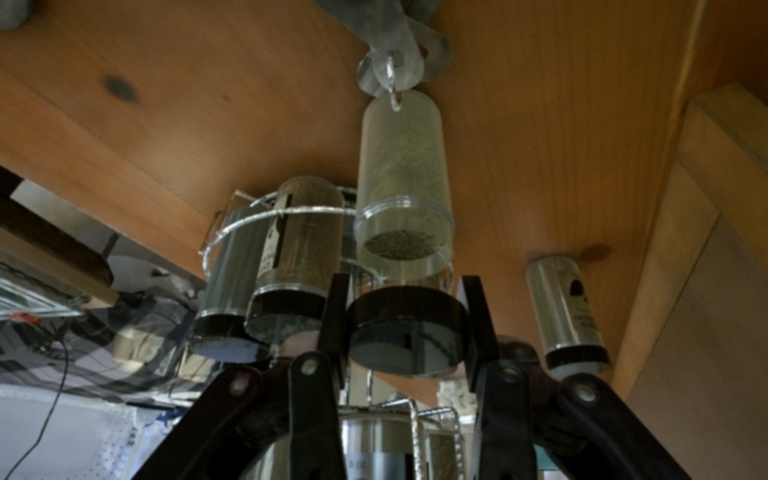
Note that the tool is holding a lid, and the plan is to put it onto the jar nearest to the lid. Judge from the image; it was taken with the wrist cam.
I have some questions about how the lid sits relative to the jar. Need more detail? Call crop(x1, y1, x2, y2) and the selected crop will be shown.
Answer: crop(290, 190, 520, 420)
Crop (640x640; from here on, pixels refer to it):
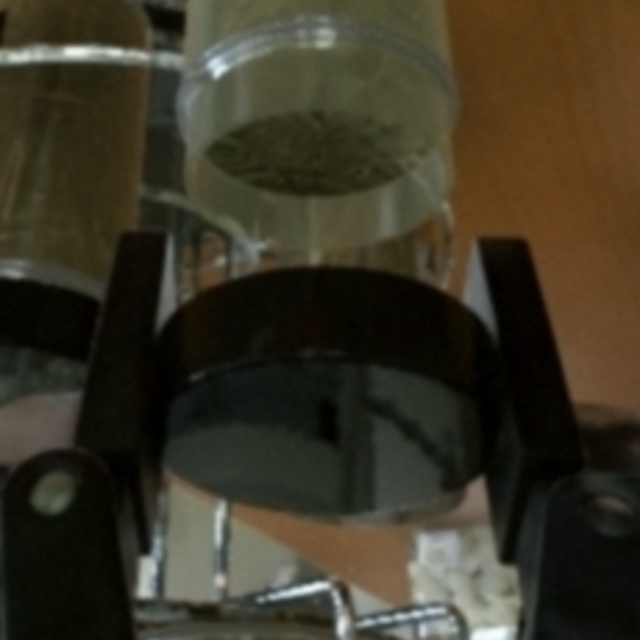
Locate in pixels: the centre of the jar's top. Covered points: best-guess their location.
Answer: [318, 186]
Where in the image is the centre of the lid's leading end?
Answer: [323, 360]
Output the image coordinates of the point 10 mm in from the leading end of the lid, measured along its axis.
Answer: [324, 430]
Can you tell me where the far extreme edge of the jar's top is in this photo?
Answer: [320, 251]
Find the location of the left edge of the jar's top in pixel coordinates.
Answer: [183, 188]
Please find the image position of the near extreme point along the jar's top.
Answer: [316, 104]
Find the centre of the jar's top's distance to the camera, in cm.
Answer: 14.9 cm
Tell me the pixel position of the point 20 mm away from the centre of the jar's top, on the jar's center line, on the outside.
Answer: [321, 308]
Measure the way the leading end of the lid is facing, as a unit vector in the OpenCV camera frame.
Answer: [0.04, -0.74, 0.67]
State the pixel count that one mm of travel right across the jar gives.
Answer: 6.7
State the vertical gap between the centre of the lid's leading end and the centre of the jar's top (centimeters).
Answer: 2.8 cm
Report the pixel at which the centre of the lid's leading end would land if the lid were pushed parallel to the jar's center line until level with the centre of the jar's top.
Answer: [319, 186]
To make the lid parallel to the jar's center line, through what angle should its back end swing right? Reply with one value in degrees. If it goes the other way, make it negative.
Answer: 1
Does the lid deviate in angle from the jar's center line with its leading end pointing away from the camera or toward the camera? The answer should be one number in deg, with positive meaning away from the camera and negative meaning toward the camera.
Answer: 7
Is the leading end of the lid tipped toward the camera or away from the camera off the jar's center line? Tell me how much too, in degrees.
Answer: away, 7 deg
